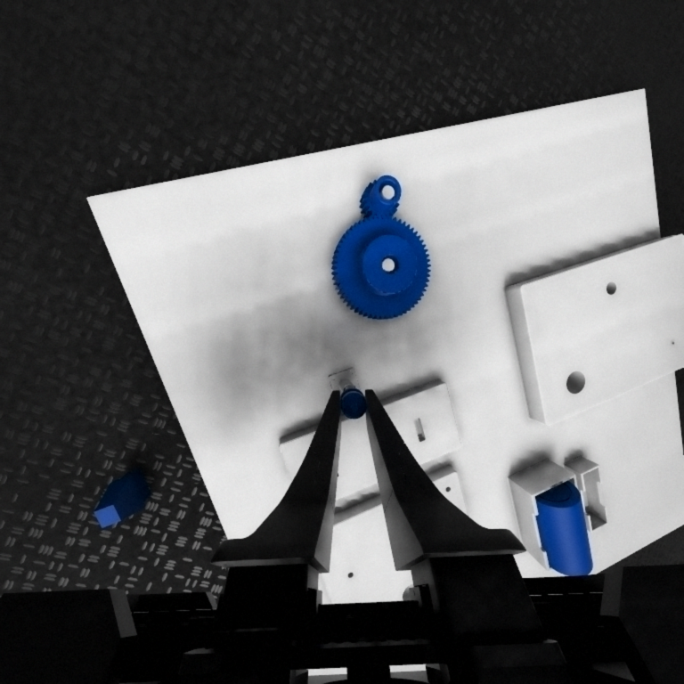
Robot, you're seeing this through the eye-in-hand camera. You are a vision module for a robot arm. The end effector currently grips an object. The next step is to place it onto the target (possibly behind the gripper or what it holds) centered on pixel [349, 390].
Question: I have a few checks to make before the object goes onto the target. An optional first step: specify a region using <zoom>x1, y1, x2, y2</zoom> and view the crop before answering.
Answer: <zoom>310, 340, 410, 440</zoom>
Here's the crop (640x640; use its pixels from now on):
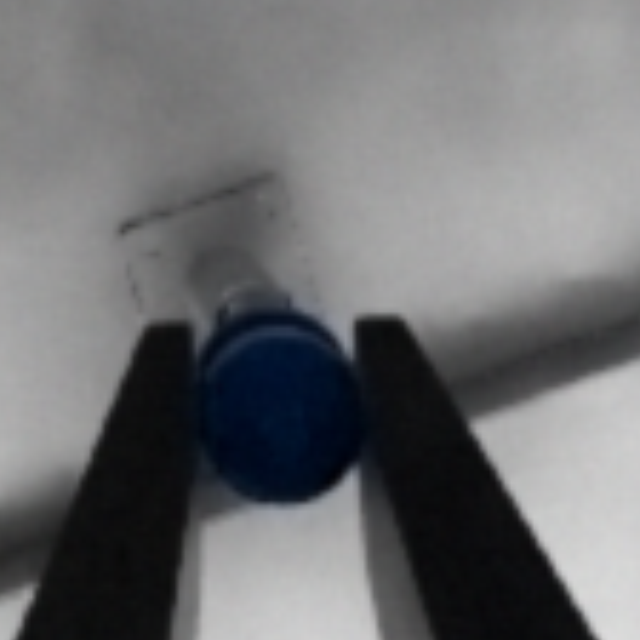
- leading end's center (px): (271, 387)
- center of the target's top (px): (255, 325)
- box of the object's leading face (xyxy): [189, 304, 352, 470]
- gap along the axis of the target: 4.1 mm
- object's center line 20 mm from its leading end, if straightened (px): (329, 470)
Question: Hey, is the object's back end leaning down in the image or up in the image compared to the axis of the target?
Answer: up
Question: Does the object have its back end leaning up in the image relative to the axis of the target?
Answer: yes
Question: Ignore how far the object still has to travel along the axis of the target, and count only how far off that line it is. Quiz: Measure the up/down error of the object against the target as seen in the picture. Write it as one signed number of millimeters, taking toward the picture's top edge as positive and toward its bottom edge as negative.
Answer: -4.5 mm
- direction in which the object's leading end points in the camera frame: [-0.02, 0.06, 1.00]
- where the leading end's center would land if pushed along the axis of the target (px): (261, 373)
